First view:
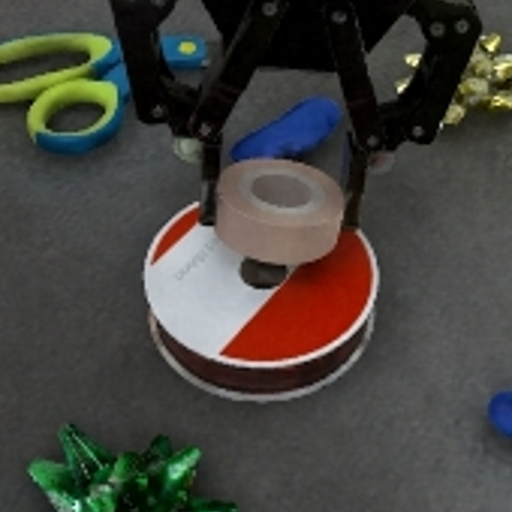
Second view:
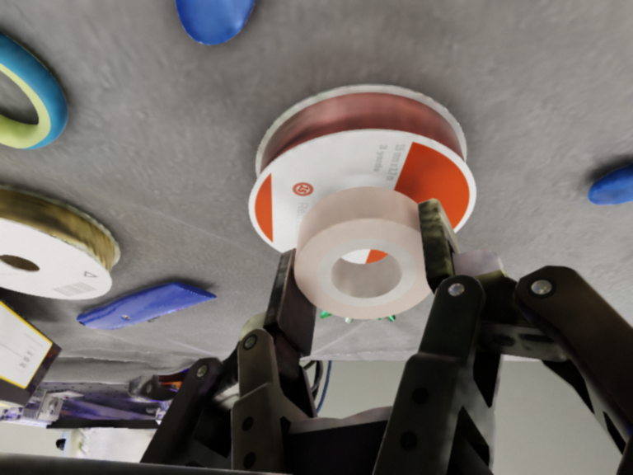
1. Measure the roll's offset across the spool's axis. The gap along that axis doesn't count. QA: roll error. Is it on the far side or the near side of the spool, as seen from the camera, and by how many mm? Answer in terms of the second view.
Near side, 8.8 mm

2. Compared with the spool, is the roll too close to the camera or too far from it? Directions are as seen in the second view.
Too close

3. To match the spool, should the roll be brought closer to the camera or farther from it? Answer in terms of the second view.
Farther

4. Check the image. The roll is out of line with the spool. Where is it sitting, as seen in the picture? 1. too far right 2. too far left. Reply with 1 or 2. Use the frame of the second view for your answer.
1

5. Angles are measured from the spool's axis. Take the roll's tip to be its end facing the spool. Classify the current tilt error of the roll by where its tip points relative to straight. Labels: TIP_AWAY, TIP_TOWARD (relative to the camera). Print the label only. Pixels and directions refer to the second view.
TIP_AWAY

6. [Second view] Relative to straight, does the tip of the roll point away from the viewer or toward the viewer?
away

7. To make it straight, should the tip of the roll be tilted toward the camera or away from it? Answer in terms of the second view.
The tip should be tilted 17° toward the camera.
